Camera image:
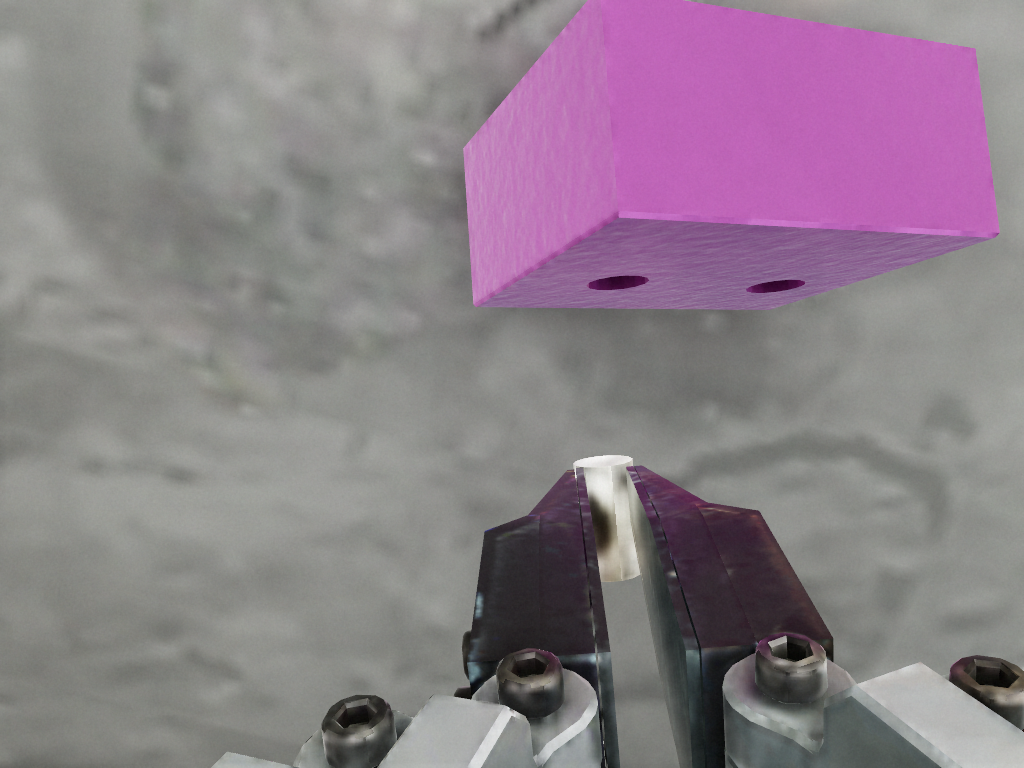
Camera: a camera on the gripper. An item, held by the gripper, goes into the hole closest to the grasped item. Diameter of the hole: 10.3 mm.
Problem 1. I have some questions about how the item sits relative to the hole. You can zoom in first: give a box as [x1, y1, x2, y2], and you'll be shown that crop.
[370, 170, 810, 610]
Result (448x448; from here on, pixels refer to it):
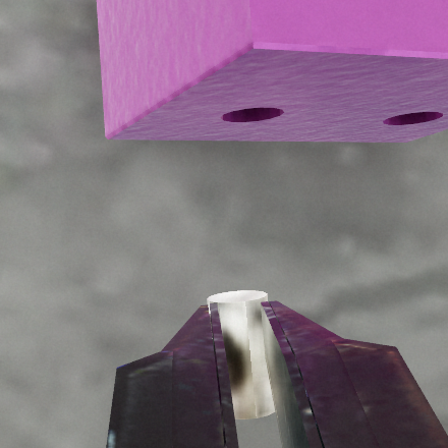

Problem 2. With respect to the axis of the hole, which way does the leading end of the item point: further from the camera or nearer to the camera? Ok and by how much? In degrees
nearer, 11°

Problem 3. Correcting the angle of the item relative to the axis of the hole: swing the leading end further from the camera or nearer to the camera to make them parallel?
further

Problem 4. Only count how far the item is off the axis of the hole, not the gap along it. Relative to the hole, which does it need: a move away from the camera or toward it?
away

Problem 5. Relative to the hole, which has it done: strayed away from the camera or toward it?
toward

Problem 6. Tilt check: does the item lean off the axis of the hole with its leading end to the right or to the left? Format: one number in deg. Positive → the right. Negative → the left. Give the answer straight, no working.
-1

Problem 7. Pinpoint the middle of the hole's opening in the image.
[252, 115]

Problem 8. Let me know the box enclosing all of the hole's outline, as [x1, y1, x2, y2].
[220, 107, 283, 122]

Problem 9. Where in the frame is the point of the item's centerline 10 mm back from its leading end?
[243, 360]

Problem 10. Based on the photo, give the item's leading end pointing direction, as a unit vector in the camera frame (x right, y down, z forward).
[-0.10, -0.99, -0.09]

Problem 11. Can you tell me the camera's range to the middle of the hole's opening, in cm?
14.5 cm

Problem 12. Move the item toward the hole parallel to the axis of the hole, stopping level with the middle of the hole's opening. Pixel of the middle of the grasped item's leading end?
[222, 108]

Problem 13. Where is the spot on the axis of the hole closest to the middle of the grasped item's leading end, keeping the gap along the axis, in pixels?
[267, 294]

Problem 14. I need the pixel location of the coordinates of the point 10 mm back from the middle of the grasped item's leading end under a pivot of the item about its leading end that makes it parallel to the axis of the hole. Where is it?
[242, 363]
